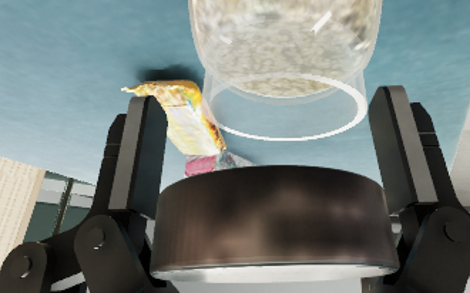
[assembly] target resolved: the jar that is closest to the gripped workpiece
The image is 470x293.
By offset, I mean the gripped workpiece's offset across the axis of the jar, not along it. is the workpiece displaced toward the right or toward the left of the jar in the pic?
toward the left
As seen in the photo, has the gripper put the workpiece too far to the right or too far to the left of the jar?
It has put it too far to the left.
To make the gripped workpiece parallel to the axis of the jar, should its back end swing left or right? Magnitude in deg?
3.6 deg left
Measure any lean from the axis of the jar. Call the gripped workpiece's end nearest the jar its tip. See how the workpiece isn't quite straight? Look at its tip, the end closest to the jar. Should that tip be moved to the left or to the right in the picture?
Right
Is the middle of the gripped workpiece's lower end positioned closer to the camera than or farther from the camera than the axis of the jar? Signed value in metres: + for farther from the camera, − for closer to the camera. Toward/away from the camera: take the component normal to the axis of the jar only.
-0.0093
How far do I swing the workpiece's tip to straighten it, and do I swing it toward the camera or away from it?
4.0°, toward the camera
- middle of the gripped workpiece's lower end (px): (269, 200)
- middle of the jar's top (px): (282, 113)
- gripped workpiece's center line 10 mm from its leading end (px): (271, 236)
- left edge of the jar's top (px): (201, 112)
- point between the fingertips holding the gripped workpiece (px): (265, 95)
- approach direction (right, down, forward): [0.04, -0.87, 0.49]
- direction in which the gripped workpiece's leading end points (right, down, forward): [-0.02, -0.83, 0.55]
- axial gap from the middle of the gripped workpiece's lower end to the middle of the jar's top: 0.0328 m
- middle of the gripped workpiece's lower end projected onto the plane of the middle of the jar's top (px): (271, 102)
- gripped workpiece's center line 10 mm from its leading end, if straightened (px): (269, 237)
